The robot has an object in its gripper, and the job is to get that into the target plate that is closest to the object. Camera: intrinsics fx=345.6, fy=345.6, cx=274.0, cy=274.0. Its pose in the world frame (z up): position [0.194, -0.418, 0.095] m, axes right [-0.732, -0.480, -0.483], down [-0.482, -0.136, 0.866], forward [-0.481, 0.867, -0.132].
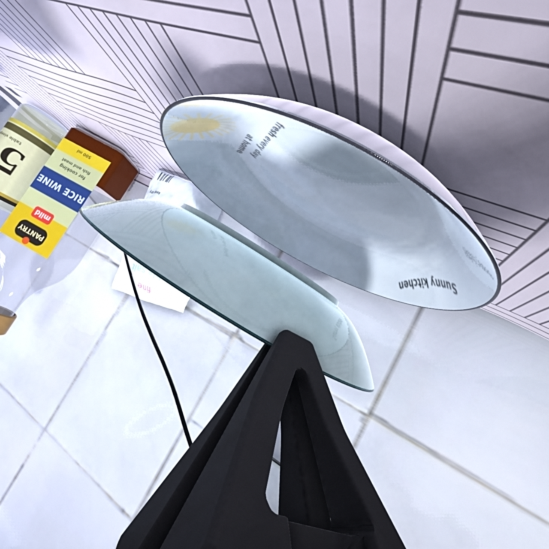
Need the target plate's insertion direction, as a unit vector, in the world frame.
[0.00, 0.00, -1.00]
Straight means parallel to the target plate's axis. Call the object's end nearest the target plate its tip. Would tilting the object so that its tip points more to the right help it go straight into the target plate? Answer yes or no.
no
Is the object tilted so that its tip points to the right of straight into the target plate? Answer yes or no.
yes
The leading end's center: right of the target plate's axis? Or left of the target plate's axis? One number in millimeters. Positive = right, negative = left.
-20
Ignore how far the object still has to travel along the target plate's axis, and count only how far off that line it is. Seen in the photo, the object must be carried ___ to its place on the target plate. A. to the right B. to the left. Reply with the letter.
A
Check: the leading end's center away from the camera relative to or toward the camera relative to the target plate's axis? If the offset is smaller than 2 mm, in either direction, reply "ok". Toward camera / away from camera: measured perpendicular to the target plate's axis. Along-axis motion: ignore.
Away
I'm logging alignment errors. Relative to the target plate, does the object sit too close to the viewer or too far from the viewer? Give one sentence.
It sits too far from the viewer.
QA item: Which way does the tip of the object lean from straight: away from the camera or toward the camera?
The tip leans 6° toward the camera.
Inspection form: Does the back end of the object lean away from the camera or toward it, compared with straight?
The back end leans 6° away from the camera.
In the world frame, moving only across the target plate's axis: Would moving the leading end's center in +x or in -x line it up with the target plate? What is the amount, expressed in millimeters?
-x, 7 mm
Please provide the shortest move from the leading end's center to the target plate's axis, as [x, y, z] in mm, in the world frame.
[-7.1, -28.6, 0.0]
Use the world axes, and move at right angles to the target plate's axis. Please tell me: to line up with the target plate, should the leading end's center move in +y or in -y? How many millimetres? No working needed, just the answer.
-y, 29 mm
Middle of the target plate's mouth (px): [312, 229]
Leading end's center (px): [261, 254]
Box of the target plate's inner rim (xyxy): [164, 100, 496, 309]
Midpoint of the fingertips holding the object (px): [290, 339]
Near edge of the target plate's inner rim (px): [370, 156]
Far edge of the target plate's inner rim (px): [291, 255]
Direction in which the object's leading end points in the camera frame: [0.53, -0.85, 0.02]
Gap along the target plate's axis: 24 mm
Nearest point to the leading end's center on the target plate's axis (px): [292, 265]
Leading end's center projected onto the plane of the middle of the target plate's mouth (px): [279, 222]
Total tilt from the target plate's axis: 7°
